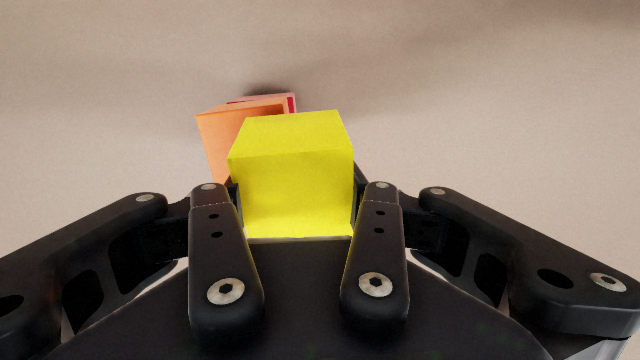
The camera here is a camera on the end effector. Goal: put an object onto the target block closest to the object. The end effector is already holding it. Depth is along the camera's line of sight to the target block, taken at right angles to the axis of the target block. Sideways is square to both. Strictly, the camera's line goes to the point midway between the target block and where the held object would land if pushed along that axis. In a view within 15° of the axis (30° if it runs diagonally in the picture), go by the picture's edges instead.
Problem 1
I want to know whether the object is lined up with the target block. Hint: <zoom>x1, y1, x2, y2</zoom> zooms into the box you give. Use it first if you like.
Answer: <zoom>150, 0, 490, 340</zoom>
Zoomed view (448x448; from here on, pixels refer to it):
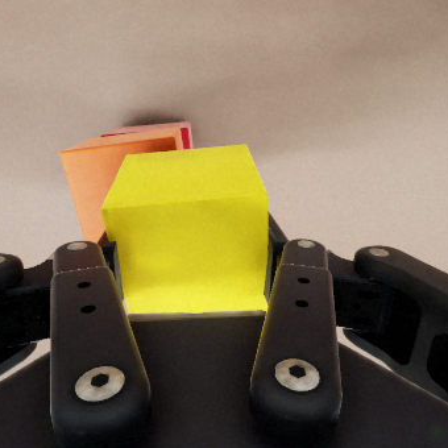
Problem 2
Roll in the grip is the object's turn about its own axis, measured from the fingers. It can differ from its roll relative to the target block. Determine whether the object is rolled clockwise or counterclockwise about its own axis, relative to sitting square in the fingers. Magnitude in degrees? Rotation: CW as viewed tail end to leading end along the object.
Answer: Counterclockwise, 6 degrees
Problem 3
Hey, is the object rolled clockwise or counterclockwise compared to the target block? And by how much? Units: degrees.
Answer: Clockwise, 3 degrees
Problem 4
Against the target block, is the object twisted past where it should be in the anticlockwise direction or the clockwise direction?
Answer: clockwise
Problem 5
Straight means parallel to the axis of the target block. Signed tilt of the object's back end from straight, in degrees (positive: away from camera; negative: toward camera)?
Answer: +9°
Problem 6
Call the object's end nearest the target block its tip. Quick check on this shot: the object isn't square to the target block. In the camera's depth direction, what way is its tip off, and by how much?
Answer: Toward the camera, 9°
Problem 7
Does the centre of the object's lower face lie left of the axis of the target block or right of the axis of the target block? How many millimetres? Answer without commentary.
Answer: Right, 27 mm
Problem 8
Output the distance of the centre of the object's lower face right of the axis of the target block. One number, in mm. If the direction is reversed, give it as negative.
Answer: 27
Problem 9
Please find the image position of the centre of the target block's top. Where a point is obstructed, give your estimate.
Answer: [129, 199]
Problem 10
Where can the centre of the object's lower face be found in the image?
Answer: [193, 203]
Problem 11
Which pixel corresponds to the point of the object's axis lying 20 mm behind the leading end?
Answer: [193, 225]
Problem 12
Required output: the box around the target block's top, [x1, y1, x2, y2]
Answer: [57, 135, 193, 257]
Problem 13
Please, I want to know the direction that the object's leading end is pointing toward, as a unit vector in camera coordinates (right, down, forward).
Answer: [-0.07, -0.52, 0.85]
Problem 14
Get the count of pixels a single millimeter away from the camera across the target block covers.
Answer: 2.1
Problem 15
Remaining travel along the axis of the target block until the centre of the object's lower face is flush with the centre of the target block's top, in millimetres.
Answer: 6 mm
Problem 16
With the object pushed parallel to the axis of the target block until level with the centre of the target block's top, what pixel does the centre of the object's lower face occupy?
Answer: [193, 199]
